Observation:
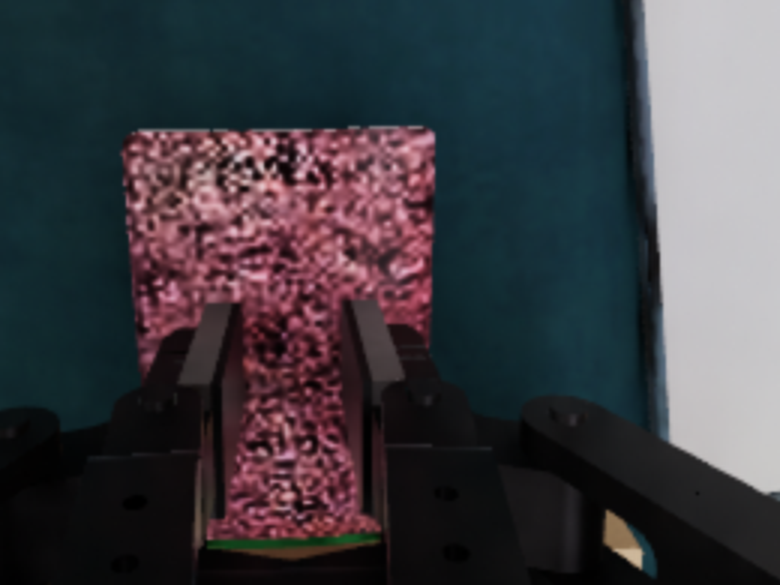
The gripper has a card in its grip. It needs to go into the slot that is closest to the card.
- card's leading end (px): (289, 534)
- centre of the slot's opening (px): (286, 539)
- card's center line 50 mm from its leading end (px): (283, 318)
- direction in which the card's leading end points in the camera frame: [0.01, 0.96, 0.27]
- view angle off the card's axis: 49°
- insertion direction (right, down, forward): [0.01, 0.98, 0.20]
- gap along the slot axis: 1 mm
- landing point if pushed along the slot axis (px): (289, 537)

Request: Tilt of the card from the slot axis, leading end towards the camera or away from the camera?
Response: away

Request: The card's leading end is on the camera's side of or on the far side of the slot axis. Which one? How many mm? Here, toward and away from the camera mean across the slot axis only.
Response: far side, 1 mm
